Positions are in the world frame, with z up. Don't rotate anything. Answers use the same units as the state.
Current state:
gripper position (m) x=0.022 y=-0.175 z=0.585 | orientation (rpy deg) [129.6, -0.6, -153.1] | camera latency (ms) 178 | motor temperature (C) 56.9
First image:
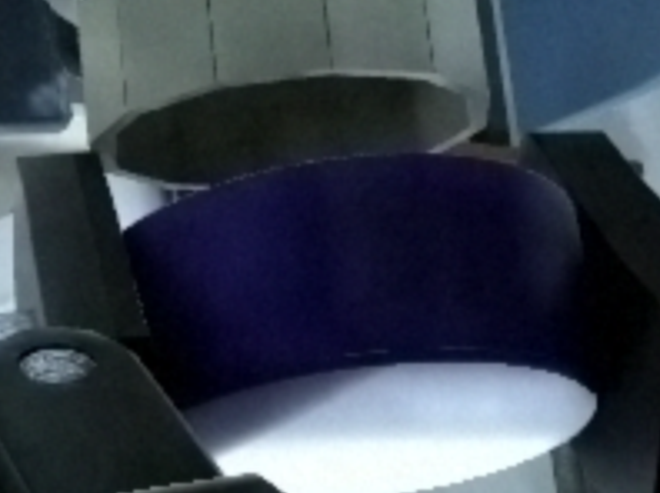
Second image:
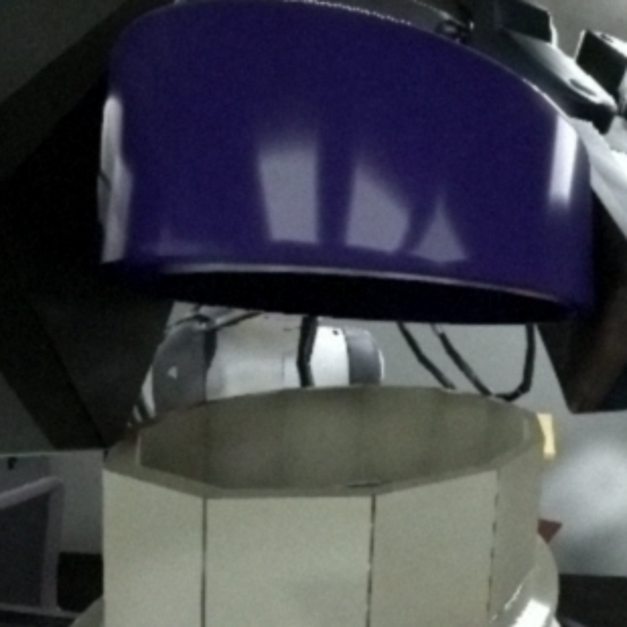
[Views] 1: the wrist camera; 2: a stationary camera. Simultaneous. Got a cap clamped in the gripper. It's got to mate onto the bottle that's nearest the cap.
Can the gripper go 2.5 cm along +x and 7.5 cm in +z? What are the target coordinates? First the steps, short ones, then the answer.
Now at x=0.022 y=-0.175 z=0.585
Move by x=0.025 y=0.000 z=0.075
x: 0.022 + 0.025 = 0.047
y: -0.175 + 0.000 = -0.175
z: 0.585 + 0.075 = 0.660
Answer: x=0.047 y=-0.175 z=0.660

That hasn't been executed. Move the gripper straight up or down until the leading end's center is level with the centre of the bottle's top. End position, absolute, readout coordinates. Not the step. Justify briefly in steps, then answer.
Now at x=0.022 y=-0.175 z=0.585
Move by x=0.000 y=0.000 z=-0.011
x: 0.022 + 0.000 = 0.022
y: -0.175 + 0.000 = -0.175
z: 0.585 - 0.011 = 0.574
Answer: x=0.022 y=-0.175 z=0.574
